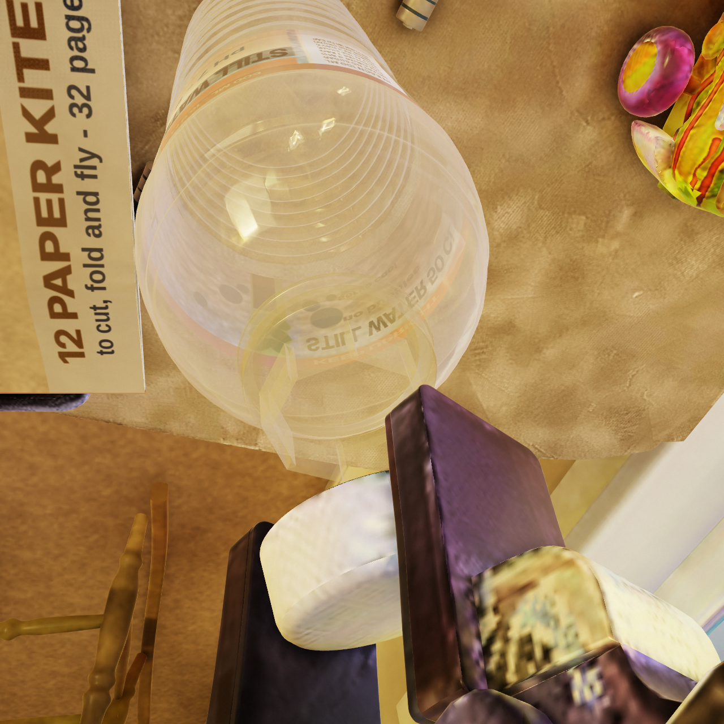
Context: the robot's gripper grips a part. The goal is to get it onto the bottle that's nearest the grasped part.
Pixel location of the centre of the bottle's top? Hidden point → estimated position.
x=349, y=422

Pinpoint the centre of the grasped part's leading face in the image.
x=369, y=527

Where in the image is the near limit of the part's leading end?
x=362, y=474

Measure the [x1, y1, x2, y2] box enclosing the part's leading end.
[259, 465, 474, 578]

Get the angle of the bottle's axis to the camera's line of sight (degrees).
42.2 degrees

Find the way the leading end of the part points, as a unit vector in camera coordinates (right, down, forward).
[-0.28, -0.76, 0.59]

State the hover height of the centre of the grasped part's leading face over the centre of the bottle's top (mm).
12.0 mm

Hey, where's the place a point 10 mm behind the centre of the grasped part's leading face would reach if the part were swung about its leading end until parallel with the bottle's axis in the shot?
x=383, y=592

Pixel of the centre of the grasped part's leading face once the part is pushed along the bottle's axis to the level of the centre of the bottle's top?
x=356, y=462

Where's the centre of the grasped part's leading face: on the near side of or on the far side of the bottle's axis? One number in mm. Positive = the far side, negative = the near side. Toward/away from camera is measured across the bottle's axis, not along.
+7.9

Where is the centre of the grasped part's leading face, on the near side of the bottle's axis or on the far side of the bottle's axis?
far side

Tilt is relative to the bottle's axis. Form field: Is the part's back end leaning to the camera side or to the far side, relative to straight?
The back end leans 15.7° to the far side.

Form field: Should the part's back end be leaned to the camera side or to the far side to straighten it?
The back end should be leaned 15.7° to the camera side.

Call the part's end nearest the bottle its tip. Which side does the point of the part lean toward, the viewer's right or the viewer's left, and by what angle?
The viewer's left, 5.6°

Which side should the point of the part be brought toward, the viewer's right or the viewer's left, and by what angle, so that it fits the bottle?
The viewer's right, 5.6°

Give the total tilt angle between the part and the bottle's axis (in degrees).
16.6 degrees
